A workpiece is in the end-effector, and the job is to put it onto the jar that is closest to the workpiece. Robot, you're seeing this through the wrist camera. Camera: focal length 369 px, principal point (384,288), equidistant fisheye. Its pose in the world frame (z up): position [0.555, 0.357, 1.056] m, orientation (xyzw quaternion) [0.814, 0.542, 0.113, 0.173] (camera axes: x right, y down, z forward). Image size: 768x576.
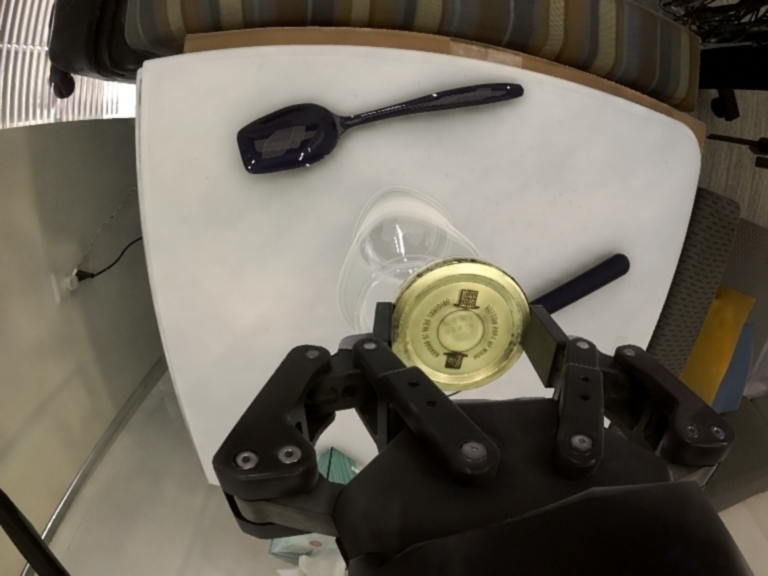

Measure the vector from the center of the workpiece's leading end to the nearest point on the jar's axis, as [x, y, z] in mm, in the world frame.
[-3.0, -19.5, 0.0]
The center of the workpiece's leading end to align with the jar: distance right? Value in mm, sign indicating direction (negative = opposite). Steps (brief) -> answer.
Leading end at (458,322), jar at (416,324)
Gap along the axis ≈ 6.6 mm
Pushed straight on, it lands at (456,315)
Its miss has a component of 40.8 px right
Scale that way ≈ 2.07 px/mm
Offset = 40.8 / 2.07 = 19.7 mm
=> -19.7
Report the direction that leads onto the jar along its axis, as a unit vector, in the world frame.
[0.00, 0.00, -1.00]
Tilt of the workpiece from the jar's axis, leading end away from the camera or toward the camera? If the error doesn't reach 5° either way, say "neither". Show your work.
If it were straight, the workpiece would be seen about 31° from end-on
It's seen about 28° from end-on
Its rear end leans 31 - 28 = 3° toward the camera, so its leading end points away from the camera
=> neither
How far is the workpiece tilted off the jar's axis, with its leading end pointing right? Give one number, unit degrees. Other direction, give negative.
1
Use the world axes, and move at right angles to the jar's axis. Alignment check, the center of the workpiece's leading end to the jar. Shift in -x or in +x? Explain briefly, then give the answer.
Move right ≈ -19.7 mm, along [0.12, 0.99, 0.00]
Move away from the camera ≈ -0.8 mm, along [0.99, -0.12, 0.00]
x: -19.7 × 0.12 + -0.8 × 0.99 = -3.2 mm
=> -x
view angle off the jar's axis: 30°
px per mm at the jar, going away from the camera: 1.8
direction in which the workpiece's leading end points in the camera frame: [0.03, -0.36, 0.93]
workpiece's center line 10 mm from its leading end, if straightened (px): (462,332)
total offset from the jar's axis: 19.7 mm
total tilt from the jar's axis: 3°
